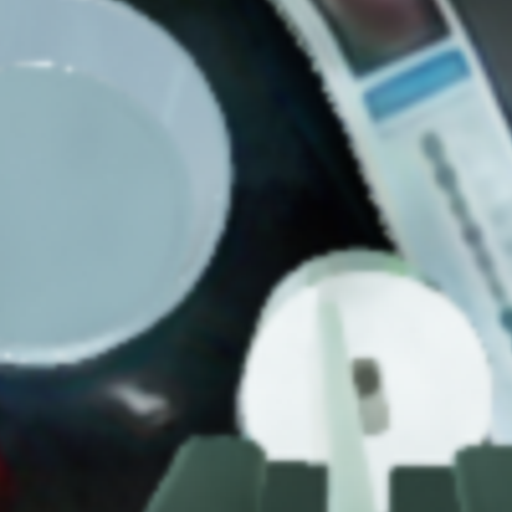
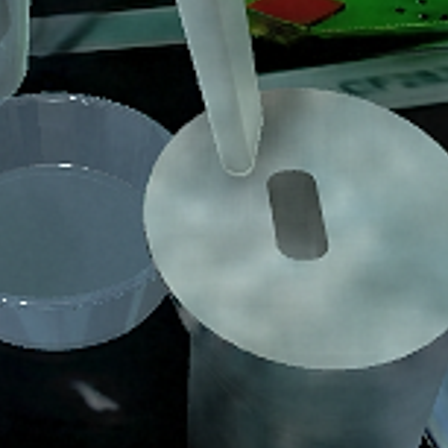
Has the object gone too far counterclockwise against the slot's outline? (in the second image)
No
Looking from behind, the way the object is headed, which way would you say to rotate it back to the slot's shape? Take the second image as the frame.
Counterclockwise.
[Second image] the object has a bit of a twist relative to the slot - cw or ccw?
cw
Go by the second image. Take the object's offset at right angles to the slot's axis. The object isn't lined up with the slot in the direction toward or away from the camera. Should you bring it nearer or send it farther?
Nearer
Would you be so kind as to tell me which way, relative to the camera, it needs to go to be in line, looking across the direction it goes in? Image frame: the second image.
Toward the camera
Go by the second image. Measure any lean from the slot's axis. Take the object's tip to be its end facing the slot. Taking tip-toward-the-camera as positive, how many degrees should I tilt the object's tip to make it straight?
3 degrees
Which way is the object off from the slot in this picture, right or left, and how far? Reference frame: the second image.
Left, 3.8 mm
